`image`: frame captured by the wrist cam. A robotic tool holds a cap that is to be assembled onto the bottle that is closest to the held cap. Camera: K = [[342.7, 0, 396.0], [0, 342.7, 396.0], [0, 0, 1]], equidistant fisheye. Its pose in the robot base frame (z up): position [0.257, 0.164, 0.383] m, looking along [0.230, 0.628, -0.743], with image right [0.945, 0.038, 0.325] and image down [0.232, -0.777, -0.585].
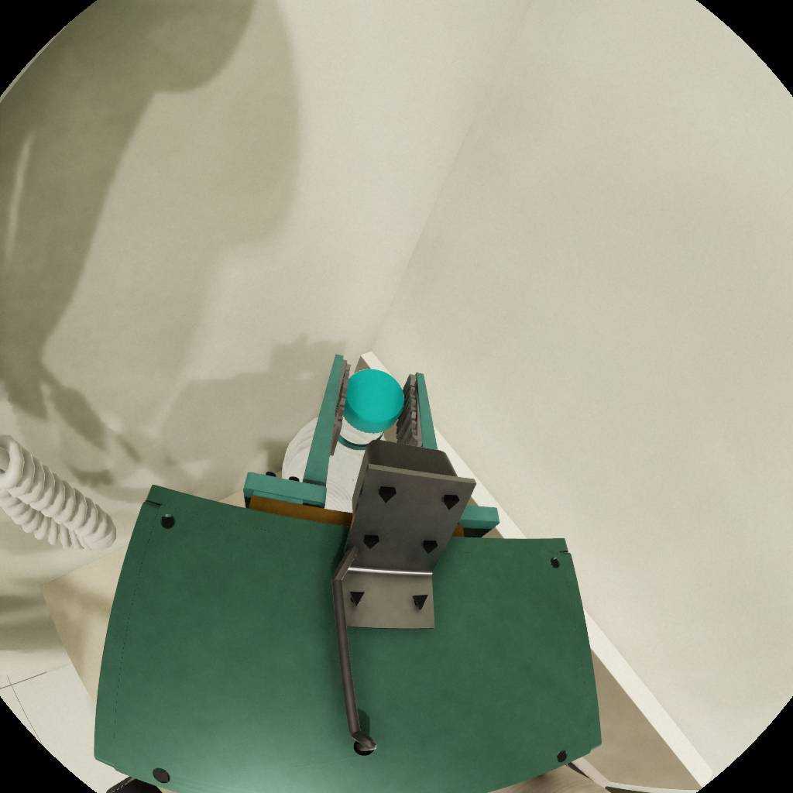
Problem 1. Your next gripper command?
Swing the cap's tail end 8 deg away from the camera, pivoting on its lower end. Shift the cap 1.6 mm left and 2.5 mm towards the camera. Then slide it straight on.

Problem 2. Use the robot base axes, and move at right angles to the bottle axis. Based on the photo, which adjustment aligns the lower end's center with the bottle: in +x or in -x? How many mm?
-x, 2.2 mm

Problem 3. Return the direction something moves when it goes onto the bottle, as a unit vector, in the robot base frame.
[0.00, 0.00, -1.00]

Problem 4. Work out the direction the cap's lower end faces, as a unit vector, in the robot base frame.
[0.03, 0.14, -0.99]

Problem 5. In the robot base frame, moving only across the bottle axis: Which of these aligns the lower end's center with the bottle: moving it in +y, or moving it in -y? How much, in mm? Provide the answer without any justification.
-y, 2.0 mm

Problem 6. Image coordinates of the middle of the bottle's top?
(363, 411)

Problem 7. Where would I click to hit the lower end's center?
(369, 405)

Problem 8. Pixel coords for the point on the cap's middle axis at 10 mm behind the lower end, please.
(374, 396)

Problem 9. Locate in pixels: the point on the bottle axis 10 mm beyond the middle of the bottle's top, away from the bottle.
(368, 400)

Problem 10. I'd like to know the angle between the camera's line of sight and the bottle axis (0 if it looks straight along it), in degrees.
37 deg

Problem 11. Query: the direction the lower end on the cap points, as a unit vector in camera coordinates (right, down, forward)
[-0.29, 0.48, 0.83]

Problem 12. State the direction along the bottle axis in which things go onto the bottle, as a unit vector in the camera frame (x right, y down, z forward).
[-0.32, 0.58, 0.74]

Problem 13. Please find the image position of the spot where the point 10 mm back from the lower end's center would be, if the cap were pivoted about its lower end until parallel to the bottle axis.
(375, 393)

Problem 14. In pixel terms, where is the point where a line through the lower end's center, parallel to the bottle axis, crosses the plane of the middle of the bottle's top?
(368, 409)
